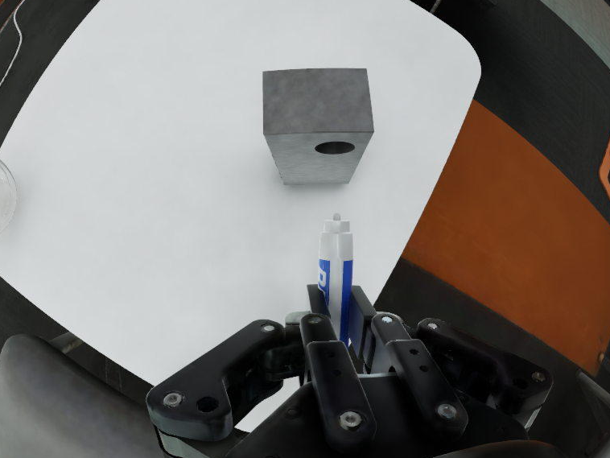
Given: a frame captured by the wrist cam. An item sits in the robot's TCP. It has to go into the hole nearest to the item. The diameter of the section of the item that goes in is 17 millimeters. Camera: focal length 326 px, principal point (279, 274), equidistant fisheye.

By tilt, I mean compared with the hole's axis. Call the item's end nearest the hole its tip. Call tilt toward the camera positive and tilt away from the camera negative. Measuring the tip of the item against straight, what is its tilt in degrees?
+8°
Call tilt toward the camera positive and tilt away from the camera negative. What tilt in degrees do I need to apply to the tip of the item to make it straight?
-8°
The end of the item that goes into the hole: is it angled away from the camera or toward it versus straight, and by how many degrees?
Toward the camera, 8°
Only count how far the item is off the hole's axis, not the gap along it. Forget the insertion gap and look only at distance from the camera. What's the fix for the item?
Move it toward the camera.
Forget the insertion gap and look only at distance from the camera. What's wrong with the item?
Too far from the camera.
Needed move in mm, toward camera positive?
11.6 mm
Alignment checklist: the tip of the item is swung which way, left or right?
right
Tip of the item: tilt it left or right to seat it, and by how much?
Left by 3°
